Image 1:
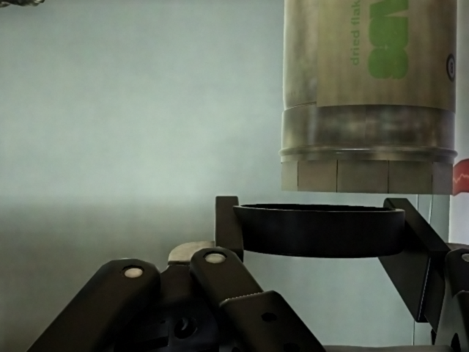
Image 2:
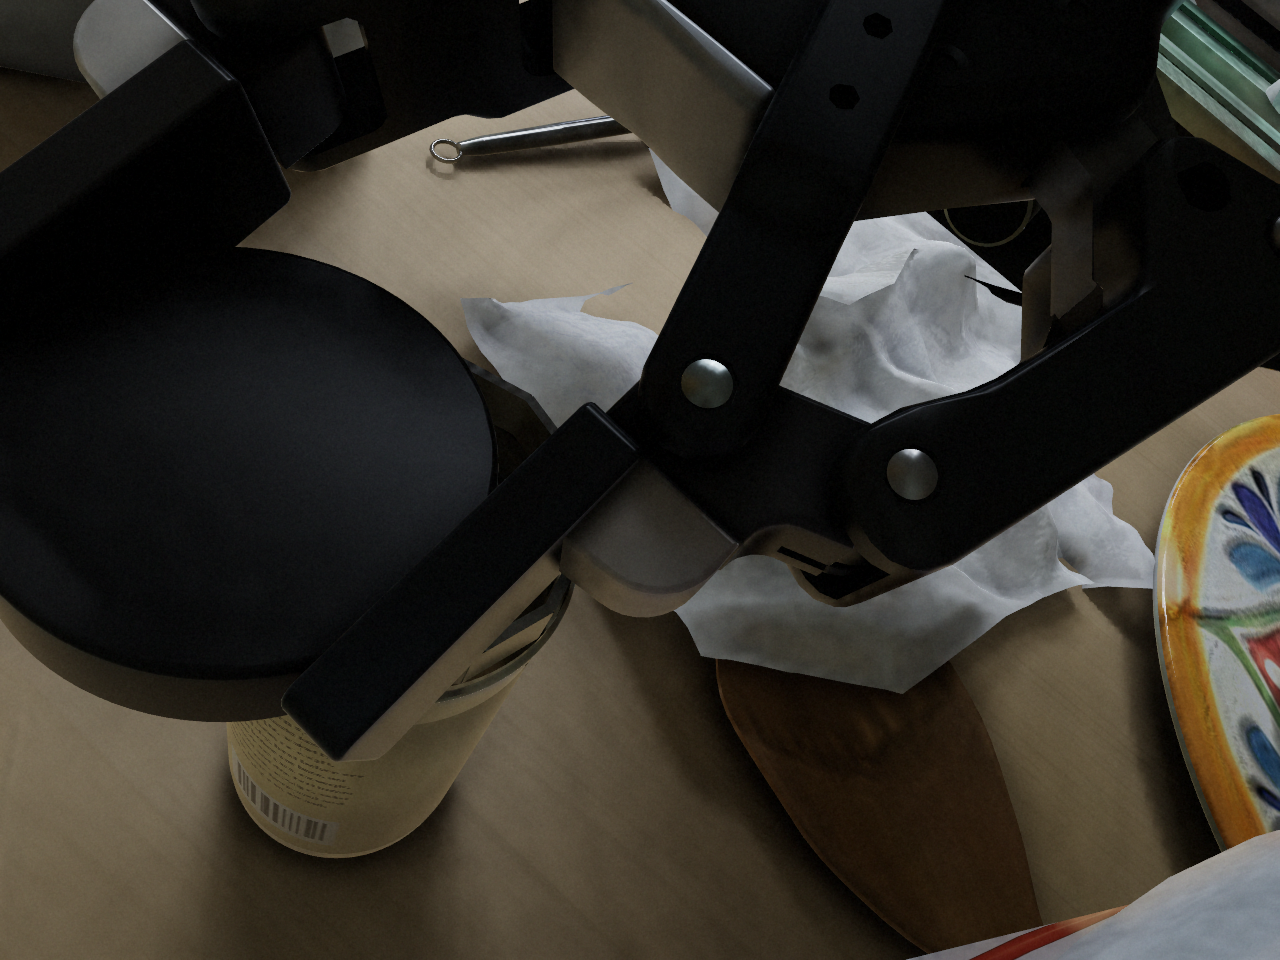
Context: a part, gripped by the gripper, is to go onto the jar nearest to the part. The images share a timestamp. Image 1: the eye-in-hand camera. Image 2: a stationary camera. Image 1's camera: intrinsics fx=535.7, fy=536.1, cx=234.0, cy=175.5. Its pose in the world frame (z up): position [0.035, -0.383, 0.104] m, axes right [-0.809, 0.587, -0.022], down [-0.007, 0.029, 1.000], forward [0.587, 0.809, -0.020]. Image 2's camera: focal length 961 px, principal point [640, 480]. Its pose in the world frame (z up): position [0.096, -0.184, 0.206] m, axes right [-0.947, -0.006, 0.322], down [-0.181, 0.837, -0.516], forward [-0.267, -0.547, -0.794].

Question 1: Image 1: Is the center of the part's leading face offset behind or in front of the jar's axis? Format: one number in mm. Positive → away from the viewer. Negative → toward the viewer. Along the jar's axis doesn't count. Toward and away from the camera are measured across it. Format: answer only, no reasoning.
13.7
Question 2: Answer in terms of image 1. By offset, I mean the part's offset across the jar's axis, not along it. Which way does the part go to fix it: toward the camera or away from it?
Toward the camera, 13.7 mm.
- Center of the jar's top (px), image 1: [364, 192]
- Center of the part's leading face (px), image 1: [316, 207]
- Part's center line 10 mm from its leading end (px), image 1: [315, 240]
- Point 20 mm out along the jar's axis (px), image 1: [362, 267]
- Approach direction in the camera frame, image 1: [0.02, -1.00, 0.02]
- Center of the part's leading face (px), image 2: [248, 493]
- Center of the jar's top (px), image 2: [416, 490]
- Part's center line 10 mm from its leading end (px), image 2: [248, 442]
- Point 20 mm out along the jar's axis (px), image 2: [443, 392]
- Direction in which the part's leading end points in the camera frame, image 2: [-0.32, 0.51, 0.80]
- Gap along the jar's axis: 4.8 mm
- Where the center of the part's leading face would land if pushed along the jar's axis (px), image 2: [248, 514]
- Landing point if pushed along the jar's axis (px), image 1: [316, 191]
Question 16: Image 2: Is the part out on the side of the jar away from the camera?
No
